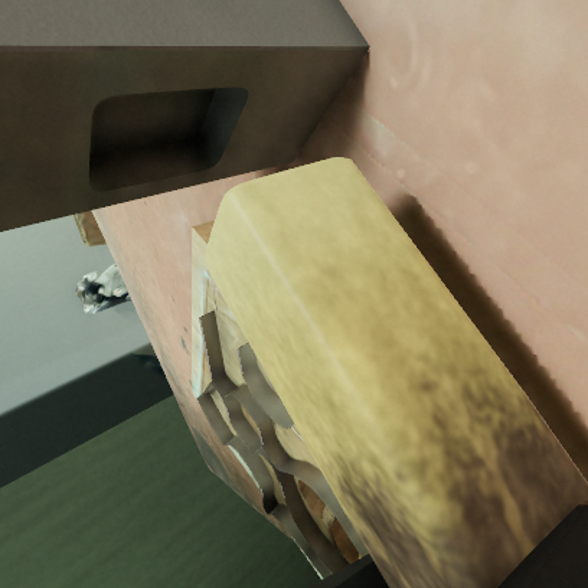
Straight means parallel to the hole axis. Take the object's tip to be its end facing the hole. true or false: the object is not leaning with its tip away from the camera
false

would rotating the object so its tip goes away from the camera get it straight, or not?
no

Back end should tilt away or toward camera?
away

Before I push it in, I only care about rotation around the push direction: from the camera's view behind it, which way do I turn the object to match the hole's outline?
Clockwise

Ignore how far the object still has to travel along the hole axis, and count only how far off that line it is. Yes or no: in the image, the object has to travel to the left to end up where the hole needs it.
Yes

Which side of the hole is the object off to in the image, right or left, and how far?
Right, 14.3 mm
